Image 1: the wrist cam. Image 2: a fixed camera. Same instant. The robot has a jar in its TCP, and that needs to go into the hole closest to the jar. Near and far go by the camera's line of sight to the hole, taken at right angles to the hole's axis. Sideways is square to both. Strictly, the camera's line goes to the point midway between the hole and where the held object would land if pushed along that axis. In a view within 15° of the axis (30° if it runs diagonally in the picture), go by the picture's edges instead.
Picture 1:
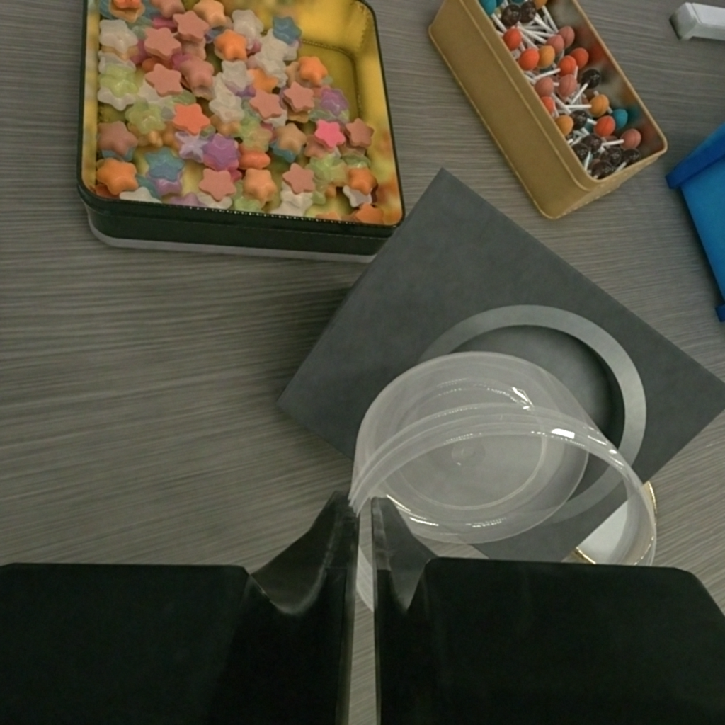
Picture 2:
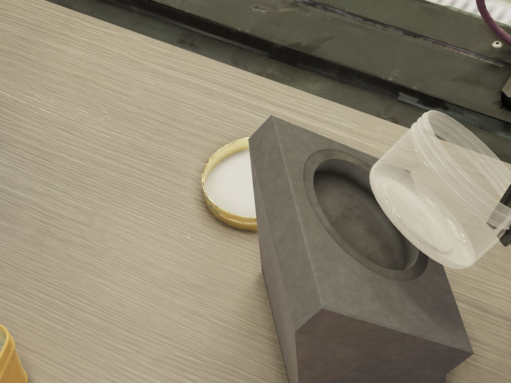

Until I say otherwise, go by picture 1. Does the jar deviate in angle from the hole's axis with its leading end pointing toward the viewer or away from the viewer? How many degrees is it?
Toward, 11°
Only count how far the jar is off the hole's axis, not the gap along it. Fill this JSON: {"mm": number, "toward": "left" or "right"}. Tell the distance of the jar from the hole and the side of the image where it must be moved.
{"mm": 21.2, "toward": "right"}
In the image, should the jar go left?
No
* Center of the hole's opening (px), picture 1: (517, 423)
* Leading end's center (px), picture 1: (467, 446)
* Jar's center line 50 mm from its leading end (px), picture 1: (494, 553)
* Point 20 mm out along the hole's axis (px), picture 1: (529, 444)
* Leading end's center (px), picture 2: (415, 220)
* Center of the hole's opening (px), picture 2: (367, 213)
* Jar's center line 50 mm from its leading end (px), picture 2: (476, 163)
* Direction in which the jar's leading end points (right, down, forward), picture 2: [-0.64, 0.67, 0.38]
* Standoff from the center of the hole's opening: 21.9 mm
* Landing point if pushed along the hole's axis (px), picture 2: (391, 242)
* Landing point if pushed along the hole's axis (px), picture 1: (461, 423)
